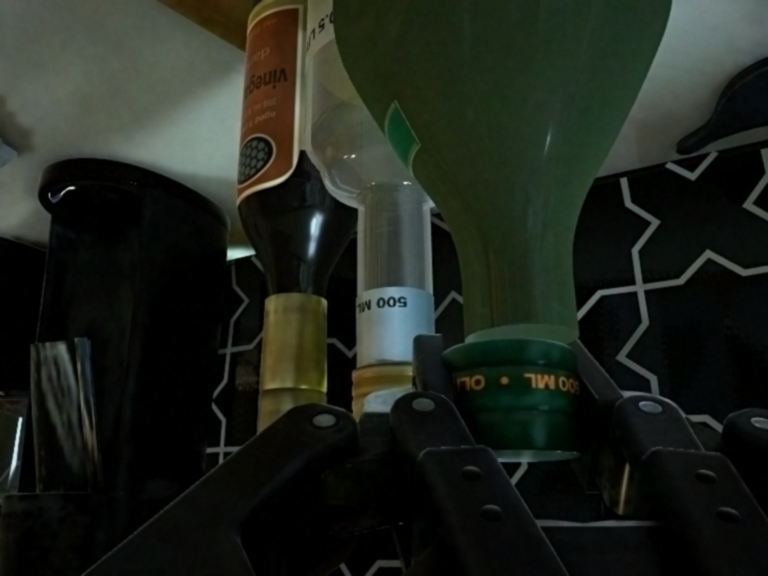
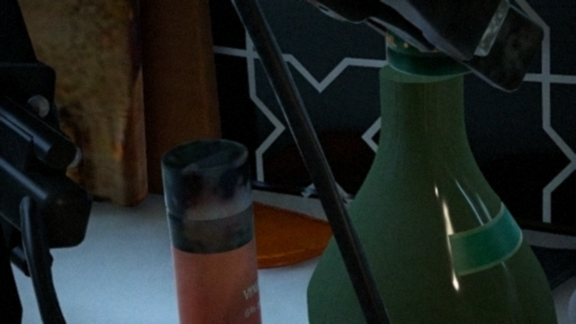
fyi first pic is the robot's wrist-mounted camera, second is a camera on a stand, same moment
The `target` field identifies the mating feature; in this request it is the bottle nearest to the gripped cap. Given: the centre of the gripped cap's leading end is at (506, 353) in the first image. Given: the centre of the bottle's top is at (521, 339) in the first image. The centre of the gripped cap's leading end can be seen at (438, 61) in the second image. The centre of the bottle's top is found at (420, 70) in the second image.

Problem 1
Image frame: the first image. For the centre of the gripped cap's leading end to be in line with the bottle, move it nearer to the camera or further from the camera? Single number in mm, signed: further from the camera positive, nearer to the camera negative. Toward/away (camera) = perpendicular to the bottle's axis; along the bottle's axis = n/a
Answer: -4.3

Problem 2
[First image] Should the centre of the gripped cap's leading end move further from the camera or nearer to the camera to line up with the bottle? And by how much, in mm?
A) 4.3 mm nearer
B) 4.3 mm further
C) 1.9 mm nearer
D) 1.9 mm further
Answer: A

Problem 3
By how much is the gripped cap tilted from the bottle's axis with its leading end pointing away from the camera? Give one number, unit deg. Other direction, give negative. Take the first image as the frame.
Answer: +1
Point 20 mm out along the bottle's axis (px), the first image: (528, 429)
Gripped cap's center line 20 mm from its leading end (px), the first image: (511, 442)
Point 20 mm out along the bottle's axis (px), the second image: (419, 5)
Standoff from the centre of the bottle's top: 2.2 mm
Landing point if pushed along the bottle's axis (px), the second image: (438, 68)
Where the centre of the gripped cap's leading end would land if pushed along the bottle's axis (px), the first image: (506, 344)
